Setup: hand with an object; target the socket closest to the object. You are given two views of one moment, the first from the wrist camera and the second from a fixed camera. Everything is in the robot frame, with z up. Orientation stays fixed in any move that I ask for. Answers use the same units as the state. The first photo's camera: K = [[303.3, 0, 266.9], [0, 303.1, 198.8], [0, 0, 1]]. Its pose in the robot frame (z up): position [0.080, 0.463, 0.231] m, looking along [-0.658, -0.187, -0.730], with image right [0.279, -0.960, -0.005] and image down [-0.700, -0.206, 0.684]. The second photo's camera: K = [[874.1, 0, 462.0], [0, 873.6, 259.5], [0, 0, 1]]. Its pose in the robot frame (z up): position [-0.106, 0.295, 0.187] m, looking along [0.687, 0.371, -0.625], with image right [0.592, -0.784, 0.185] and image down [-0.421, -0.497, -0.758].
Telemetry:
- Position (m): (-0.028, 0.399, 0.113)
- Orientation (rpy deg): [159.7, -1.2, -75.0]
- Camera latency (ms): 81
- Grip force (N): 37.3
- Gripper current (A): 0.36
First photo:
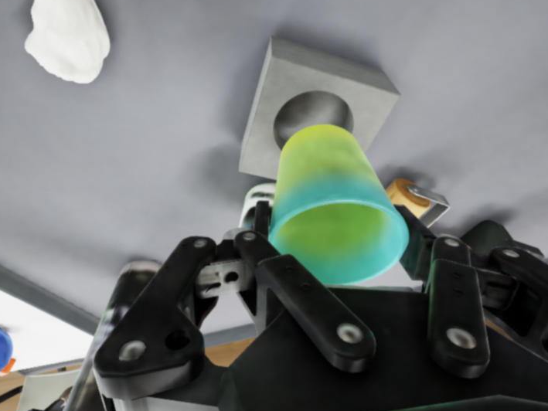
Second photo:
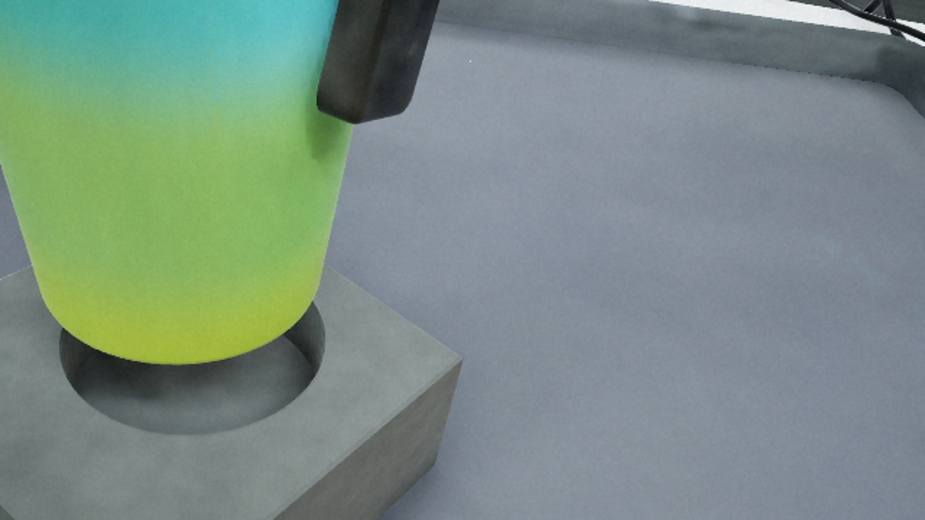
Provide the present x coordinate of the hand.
-0.028 m
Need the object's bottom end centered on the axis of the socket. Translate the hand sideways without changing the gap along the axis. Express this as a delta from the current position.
(0.006, 0.004, 0.000)
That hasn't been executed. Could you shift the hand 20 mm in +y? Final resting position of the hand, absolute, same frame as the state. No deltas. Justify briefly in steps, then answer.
Now at (-0.028, 0.399, 0.113)
Move by (0.000, 0.020, 0.000)
x: -0.028 + 0.000 = -0.028
y: 0.399 + 0.020 = 0.419
z: 0.113 + 0.000 = 0.113
Answer: (-0.028, 0.419, 0.113)
